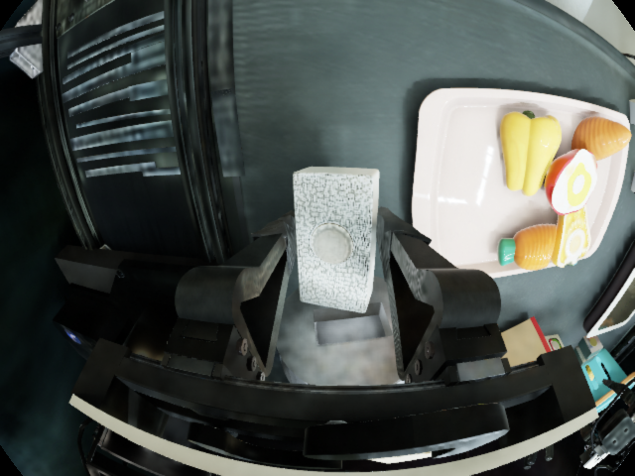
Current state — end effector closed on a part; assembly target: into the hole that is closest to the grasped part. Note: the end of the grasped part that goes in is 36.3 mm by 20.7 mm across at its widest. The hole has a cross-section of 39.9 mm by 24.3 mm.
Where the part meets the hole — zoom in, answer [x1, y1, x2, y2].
[180, 90, 480, 390]
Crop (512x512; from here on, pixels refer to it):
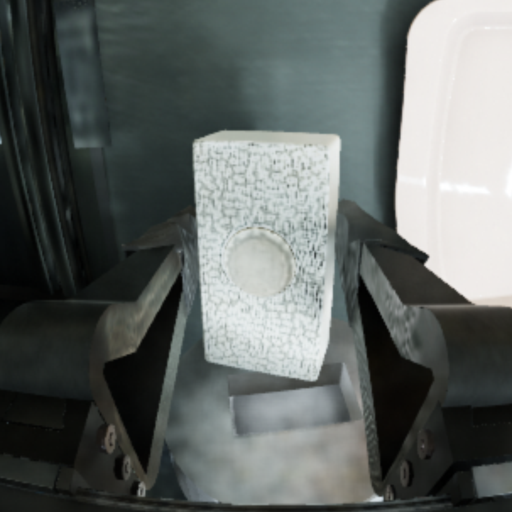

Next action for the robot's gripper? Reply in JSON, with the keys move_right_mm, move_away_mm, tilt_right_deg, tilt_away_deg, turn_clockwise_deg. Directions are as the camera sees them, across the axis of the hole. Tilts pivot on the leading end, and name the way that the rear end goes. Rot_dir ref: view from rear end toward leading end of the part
{"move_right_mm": 8.8, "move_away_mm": -12.4, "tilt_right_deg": 0, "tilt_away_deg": -11, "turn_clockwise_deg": -25}

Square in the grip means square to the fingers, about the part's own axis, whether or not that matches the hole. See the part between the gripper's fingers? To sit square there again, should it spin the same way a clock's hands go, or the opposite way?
It should spin the opposite way to a clock's hands, by 15°.

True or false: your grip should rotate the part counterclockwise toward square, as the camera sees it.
True

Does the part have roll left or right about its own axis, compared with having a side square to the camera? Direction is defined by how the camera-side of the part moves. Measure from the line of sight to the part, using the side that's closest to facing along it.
Left

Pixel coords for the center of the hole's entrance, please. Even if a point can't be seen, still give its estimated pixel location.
(293, 397)

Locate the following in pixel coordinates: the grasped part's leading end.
(268, 354)

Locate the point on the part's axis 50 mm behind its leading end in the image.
(269, 204)

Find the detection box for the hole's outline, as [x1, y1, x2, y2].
[227, 361, 363, 436]

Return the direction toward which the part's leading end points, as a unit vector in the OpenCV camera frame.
[0.02, 0.92, 0.39]

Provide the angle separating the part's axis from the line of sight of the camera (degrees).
54°

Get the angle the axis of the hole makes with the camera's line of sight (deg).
38°

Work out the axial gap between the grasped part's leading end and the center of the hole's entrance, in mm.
6.3 mm

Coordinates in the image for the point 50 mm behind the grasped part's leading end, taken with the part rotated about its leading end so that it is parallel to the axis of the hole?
(269, 219)

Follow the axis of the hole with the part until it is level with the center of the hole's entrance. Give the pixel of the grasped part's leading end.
(267, 366)
